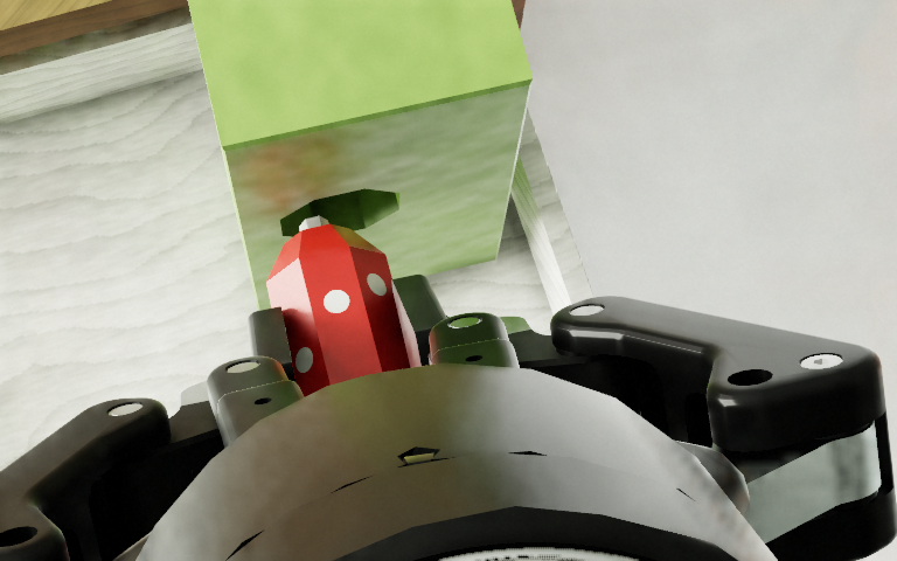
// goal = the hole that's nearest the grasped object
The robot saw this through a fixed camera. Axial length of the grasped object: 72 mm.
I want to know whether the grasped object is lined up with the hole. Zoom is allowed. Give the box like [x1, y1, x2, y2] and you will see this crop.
[140, 60, 500, 420]
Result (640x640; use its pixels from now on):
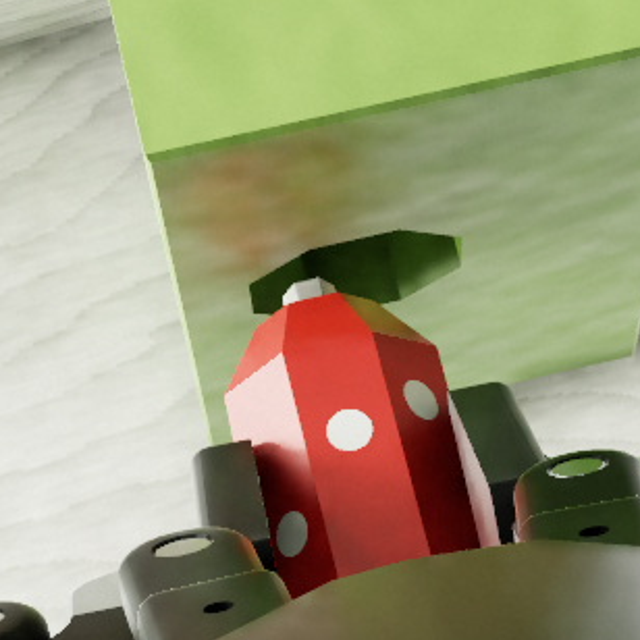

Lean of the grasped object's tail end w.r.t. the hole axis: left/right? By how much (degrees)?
1° right

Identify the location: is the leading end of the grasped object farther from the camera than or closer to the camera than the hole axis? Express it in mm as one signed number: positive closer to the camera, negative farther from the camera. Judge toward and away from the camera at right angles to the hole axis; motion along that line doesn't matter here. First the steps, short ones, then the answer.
Leading end at (307, 290), hole at (356, 275)
Gap along the axis ≈ 1.4 mm
Pushed straight in, it lands at (304, 277)
Its miss has a component of 10.6 px closer to the camera
Scale that way ≈ 3.08 px/mm
Offset = 10.6 / 3.08 = 3.4 mm
Answer: +3.4

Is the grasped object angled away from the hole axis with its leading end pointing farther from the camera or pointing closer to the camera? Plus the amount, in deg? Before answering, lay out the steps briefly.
If it were straight, the grasped object would be seen about 71° from end-on
It's seen about 62° from end-on
Its tail end leans 71 - 62 = 9° closer to the camera, so its leading end points farther from the camera
Answer: 9° farther

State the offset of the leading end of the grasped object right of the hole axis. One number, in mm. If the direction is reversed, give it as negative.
-5.3

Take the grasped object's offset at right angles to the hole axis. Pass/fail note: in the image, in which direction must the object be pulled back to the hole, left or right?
Right
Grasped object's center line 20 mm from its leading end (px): (351, 459)
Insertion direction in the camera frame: [-0.24, -0.93, 0.27]
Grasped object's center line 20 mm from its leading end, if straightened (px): (351, 471)
